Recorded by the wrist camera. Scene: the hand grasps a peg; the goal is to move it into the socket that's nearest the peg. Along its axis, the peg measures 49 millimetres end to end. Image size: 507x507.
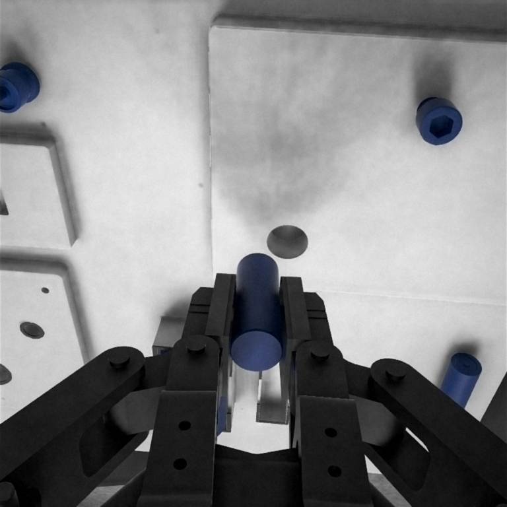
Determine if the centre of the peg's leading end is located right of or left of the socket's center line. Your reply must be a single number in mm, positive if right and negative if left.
-11
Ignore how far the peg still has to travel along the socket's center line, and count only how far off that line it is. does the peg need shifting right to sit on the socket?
yes
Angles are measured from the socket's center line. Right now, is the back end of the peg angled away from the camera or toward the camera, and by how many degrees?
Toward the camera, 9 degrees
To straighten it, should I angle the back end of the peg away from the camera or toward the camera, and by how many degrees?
Away from the camera, 9 degrees
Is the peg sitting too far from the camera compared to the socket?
Yes
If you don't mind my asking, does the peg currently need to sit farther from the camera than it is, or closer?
closer
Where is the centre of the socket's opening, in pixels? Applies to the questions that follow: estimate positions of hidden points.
(287, 242)
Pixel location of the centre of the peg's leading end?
(257, 270)
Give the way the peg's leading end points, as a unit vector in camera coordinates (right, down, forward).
[0.01, -0.46, 0.89]
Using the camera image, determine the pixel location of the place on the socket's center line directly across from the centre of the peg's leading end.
(286, 267)
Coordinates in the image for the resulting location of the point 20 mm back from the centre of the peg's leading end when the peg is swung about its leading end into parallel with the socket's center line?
(253, 305)
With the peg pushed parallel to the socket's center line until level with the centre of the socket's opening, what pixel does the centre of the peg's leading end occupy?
(260, 246)
